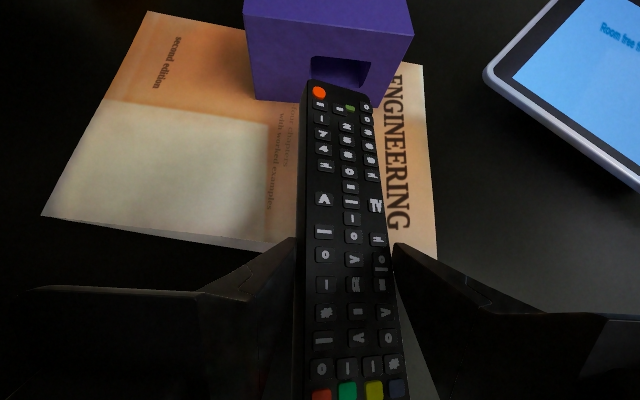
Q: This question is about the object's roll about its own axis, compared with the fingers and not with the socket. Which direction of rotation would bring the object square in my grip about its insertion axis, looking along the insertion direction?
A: Counterclockwise

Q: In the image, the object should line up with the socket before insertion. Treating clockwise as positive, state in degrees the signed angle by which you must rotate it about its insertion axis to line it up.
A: -13°

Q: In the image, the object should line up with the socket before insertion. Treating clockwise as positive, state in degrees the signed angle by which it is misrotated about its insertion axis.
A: +13°

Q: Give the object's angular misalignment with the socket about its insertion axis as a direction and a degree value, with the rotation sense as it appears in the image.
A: clockwise 13 deg

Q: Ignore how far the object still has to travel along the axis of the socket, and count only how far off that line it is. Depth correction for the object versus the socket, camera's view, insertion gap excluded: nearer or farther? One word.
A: farther

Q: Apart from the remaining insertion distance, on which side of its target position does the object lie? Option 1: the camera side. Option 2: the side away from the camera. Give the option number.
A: 1

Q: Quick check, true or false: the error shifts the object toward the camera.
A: True

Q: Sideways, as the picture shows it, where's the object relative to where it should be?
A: Too far left

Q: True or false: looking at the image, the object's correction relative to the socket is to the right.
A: True

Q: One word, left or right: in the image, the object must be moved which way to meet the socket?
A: right
